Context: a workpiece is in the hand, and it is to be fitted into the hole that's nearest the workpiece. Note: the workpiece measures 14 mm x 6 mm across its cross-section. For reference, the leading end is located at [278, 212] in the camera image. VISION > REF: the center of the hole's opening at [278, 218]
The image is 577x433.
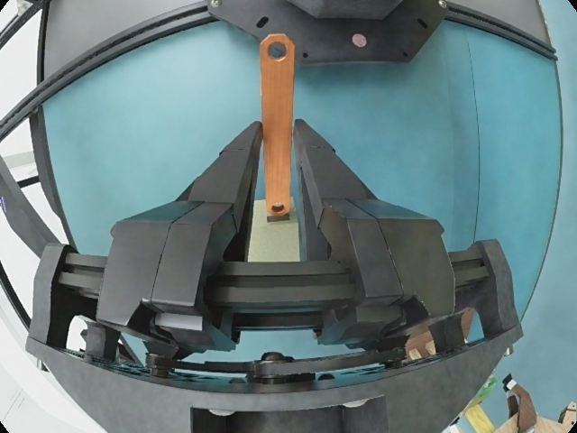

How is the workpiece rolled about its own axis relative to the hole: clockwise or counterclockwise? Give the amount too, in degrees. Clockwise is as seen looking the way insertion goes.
2.0° clockwise

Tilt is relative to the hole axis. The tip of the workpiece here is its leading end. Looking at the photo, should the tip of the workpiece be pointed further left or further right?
It should be pointed further right.

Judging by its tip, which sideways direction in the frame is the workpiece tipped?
Left

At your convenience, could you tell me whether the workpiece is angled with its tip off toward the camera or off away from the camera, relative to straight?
Away

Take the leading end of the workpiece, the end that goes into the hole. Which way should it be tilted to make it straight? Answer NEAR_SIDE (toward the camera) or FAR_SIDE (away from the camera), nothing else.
NEAR_SIDE
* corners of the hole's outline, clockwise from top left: [266, 216], [289, 213], [290, 220], [267, 222]
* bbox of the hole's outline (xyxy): [266, 213, 290, 222]
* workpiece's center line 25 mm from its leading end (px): [277, 182]
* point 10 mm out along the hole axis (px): [277, 205]
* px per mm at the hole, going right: 1.6
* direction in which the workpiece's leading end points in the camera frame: [-0.02, 0.67, 0.74]
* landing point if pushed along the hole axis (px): [278, 215]
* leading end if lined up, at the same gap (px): [278, 215]
